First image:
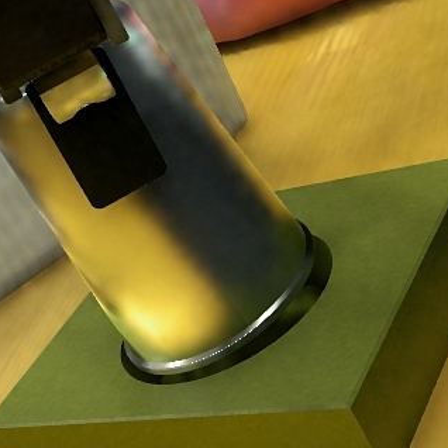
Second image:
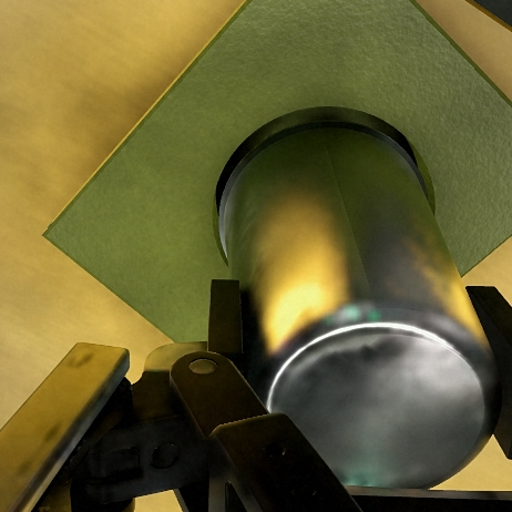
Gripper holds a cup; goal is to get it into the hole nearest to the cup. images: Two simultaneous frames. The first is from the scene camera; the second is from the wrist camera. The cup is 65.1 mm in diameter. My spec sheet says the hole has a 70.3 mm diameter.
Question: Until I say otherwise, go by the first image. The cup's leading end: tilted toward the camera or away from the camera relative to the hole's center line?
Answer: Away
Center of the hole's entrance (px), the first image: [224, 303]
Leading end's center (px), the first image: [219, 292]
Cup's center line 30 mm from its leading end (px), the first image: [166, 217]
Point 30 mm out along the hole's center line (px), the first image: [178, 222]
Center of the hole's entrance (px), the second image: [322, 216]
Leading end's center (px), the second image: [322, 220]
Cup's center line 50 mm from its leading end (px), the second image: [345, 305]
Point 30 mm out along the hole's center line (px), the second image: [331, 253]
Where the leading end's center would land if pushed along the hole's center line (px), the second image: [321, 216]
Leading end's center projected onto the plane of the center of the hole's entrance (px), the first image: [224, 302]
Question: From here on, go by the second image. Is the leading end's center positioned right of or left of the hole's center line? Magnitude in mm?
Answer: Left, 0.2 mm
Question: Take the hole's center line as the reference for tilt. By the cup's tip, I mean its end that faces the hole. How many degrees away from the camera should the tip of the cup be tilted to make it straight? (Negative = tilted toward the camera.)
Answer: 5.1°
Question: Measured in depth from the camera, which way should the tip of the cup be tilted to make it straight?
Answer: Away from the camera
